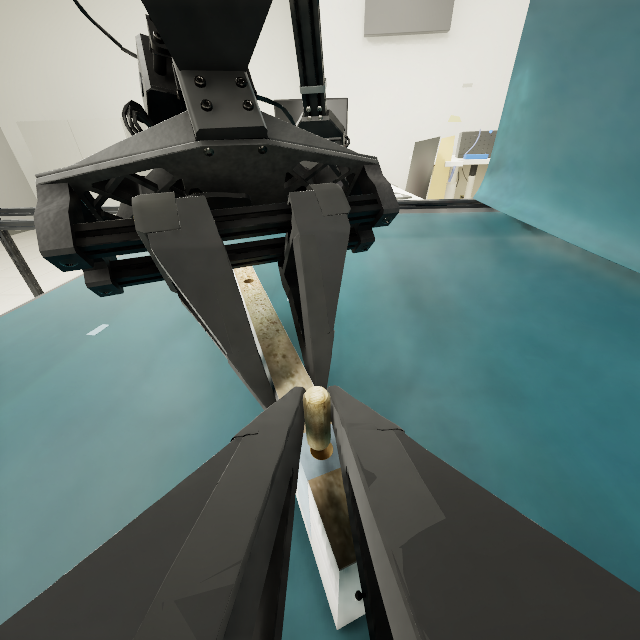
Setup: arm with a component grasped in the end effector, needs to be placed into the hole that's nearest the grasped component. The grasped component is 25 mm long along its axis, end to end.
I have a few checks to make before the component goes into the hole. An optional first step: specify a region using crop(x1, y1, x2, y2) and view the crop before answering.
crop(260, 370, 390, 500)
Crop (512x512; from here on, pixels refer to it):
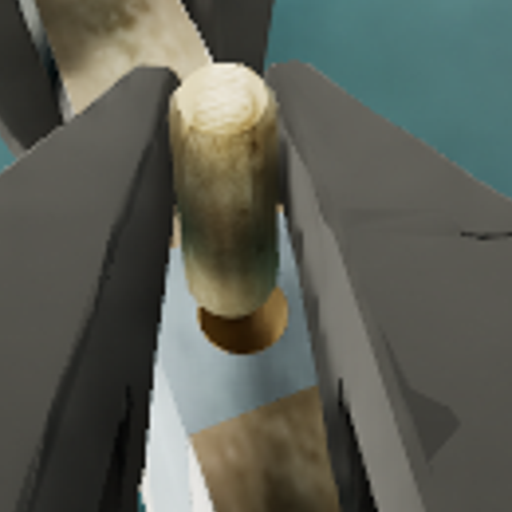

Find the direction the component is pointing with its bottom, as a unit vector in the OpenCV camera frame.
[0.03, 0.79, 0.61]

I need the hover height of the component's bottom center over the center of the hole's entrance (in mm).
5 mm

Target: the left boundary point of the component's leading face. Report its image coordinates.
[185, 283]

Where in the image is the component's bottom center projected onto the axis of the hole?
[241, 276]

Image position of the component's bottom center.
[232, 280]

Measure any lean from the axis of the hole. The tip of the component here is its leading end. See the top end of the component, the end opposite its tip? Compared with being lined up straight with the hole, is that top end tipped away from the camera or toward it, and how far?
Toward the camera, 6 degrees.

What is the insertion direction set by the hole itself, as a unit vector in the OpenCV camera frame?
[0.03, 0.85, 0.52]

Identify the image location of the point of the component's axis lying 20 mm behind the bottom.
[224, 138]

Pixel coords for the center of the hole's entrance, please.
[242, 311]

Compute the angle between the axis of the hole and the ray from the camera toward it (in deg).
34°

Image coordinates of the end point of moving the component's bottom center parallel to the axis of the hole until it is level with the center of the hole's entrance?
[233, 315]

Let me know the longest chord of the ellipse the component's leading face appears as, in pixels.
93 px

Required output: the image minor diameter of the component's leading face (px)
87 px

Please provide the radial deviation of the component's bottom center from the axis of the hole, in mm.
1 mm

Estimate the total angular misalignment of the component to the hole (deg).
6°
